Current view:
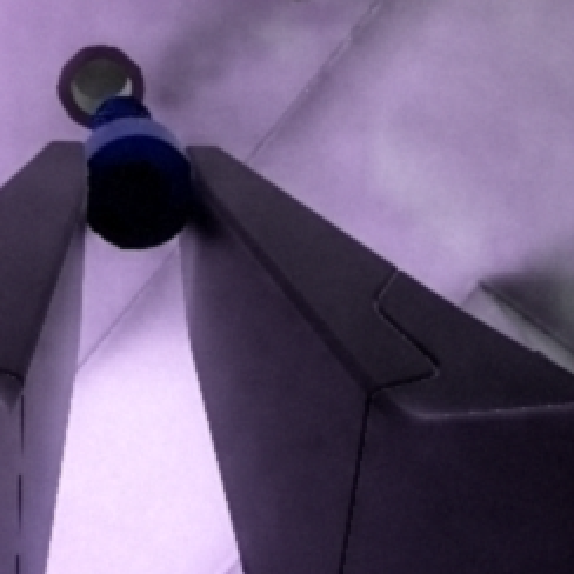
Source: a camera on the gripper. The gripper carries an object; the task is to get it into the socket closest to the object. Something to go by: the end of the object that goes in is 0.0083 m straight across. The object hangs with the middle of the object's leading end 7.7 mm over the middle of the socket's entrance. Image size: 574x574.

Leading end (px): [121, 123]
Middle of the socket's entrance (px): [101, 88]
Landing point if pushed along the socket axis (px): [119, 108]

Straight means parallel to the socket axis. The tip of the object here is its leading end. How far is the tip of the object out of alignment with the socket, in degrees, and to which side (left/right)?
2 degrees, left

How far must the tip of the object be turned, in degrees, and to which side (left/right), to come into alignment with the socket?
2 degrees, right
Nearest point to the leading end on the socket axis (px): [101, 103]
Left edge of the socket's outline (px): [71, 91]
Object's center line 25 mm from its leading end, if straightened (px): [129, 190]
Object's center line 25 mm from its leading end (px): [135, 183]

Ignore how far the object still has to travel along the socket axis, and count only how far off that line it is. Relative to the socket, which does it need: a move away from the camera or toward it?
toward

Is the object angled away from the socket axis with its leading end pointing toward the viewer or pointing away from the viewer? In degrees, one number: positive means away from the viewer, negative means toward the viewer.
2

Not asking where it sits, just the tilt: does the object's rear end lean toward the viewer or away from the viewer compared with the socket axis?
Toward

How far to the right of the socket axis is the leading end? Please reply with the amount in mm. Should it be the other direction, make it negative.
2
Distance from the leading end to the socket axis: 4 mm
